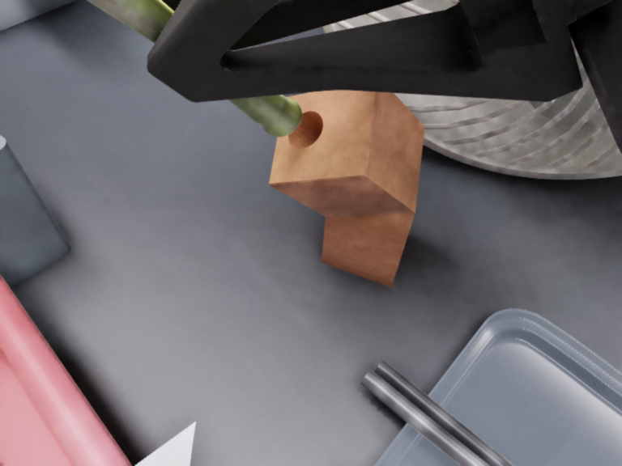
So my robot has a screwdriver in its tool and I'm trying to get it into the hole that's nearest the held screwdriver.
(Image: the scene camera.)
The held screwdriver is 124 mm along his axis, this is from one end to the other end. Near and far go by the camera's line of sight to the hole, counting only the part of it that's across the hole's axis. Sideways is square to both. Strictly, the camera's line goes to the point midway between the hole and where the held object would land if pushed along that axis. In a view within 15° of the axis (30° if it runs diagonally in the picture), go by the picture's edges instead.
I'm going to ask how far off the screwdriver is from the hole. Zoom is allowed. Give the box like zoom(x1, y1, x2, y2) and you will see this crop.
zoom(250, 60, 370, 180)
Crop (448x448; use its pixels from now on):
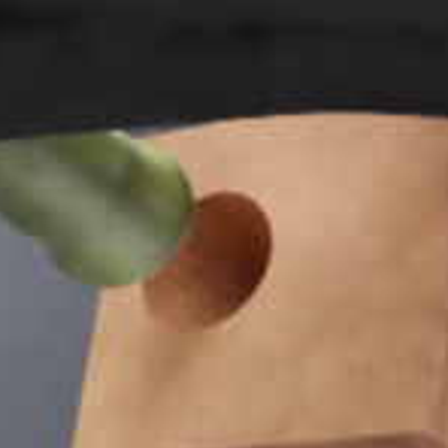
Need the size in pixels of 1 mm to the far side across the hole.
9.4
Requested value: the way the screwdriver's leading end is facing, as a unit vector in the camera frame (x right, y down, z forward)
[0.54, 0.28, 0.80]
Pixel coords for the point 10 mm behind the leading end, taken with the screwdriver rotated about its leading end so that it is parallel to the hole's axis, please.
(48, 162)
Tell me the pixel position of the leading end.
(138, 228)
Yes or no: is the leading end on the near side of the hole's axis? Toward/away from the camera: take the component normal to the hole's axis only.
Yes
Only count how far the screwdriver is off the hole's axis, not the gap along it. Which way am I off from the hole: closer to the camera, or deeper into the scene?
Closer to the camera.
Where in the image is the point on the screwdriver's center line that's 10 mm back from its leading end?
(51, 162)
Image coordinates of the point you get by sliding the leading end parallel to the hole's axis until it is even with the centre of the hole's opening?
(231, 296)
